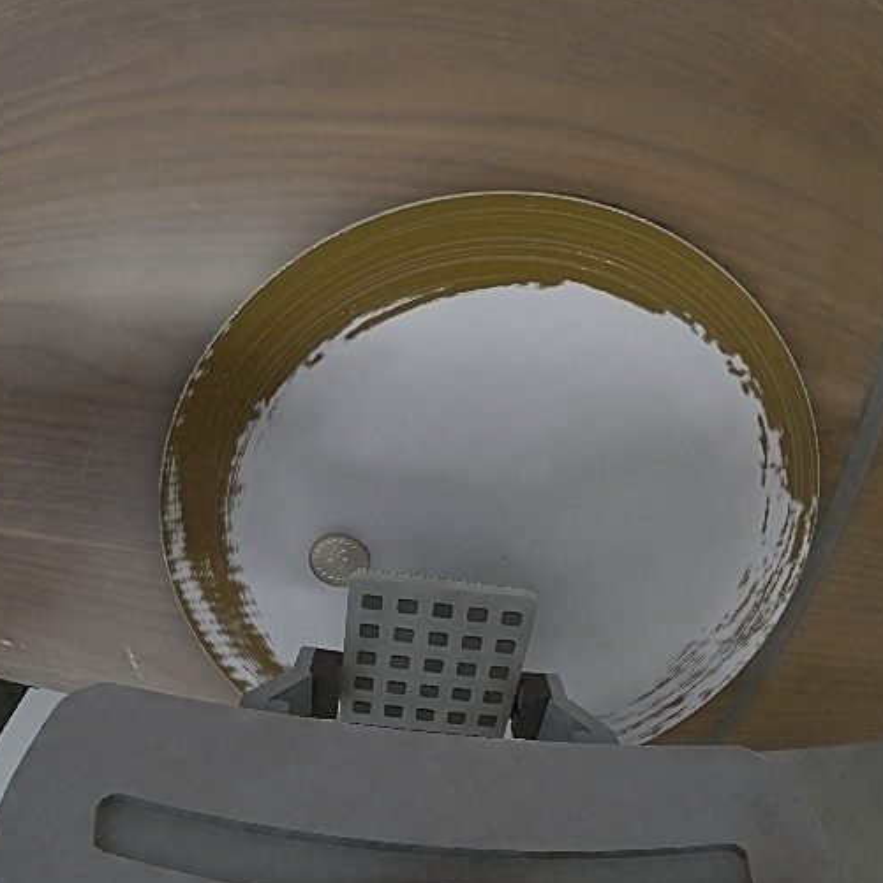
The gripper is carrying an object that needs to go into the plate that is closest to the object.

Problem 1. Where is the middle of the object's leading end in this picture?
x=427, y=682
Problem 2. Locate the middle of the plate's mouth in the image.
x=508, y=575
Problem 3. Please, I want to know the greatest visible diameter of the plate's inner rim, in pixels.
651
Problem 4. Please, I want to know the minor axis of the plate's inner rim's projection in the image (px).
574
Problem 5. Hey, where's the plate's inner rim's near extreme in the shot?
x=478, y=200
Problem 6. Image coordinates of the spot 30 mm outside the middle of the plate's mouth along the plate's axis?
x=519, y=627
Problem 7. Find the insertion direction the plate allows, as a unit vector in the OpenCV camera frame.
[0.00, -0.53, 0.85]
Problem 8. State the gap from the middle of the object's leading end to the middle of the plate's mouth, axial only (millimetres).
32
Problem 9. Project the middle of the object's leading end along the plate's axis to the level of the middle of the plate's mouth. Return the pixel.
x=427, y=623
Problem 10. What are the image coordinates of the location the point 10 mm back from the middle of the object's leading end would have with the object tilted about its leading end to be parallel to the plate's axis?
x=427, y=703
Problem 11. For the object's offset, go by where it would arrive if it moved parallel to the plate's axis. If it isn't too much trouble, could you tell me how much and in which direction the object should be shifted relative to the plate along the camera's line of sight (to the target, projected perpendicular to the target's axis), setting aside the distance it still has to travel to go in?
19 mm toward the camera
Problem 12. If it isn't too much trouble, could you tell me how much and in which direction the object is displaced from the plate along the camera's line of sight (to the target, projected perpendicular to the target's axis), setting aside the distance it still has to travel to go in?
19 mm away from the camera
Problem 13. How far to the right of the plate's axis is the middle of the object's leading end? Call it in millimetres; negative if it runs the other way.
-32
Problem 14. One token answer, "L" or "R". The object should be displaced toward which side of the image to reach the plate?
R
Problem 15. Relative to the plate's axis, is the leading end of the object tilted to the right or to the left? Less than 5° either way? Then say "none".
none
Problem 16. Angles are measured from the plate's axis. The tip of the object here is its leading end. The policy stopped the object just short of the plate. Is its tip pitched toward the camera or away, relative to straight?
Its tip is pitched away from the camera.
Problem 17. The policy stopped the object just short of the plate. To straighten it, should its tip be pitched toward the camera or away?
Its tip should be pitched toward the camera.
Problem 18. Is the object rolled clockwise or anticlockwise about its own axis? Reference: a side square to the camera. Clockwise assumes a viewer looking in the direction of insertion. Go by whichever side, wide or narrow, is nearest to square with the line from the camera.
clockwise
